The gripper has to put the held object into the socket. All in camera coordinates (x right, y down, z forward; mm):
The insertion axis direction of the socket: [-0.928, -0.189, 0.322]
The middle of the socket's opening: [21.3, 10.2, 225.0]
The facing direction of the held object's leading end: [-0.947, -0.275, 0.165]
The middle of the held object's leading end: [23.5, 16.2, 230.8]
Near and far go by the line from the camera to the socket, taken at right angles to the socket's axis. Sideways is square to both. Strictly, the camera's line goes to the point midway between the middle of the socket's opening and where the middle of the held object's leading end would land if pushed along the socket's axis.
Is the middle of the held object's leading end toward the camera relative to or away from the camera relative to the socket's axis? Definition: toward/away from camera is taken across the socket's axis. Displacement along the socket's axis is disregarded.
Away
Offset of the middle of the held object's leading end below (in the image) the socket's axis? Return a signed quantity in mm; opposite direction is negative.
5.1
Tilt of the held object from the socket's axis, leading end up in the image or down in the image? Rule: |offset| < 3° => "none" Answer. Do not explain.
Up
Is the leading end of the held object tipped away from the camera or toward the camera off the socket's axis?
Toward
